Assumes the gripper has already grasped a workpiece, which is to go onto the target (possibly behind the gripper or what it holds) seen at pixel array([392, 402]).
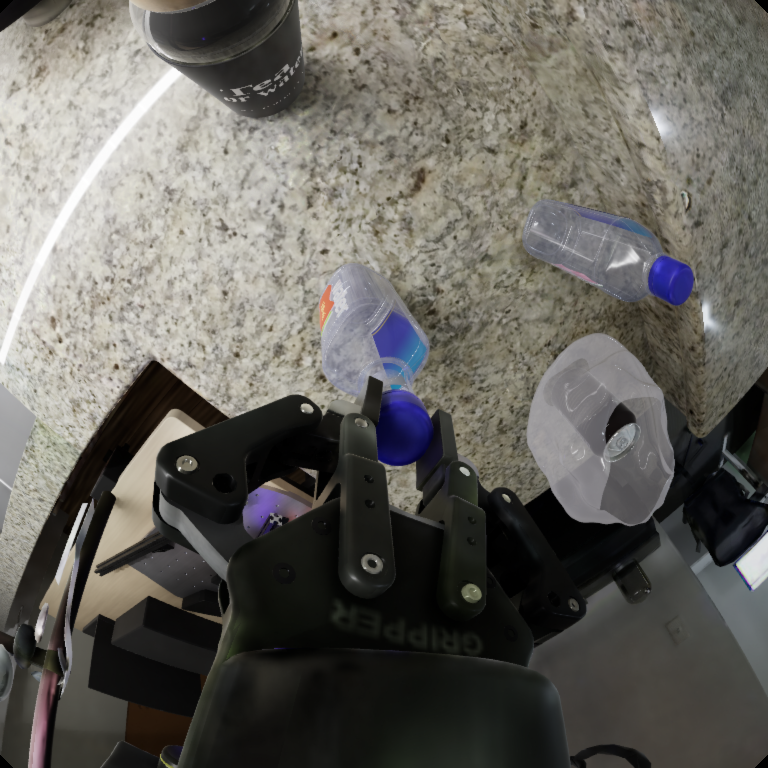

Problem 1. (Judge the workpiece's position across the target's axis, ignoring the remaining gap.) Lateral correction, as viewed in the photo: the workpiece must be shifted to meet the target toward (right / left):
Right
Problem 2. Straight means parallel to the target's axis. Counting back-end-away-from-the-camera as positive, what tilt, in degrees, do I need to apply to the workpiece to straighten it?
19 degrees
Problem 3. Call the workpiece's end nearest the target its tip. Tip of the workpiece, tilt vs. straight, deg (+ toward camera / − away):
-19°
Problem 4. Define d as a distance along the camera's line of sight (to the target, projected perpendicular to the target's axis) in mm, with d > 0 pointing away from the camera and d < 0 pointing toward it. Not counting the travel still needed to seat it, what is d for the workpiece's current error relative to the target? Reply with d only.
-3.8
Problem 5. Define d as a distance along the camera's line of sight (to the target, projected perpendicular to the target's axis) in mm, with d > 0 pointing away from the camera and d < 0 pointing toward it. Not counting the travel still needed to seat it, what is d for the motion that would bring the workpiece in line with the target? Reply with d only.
3.8
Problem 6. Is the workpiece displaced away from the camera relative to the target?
No
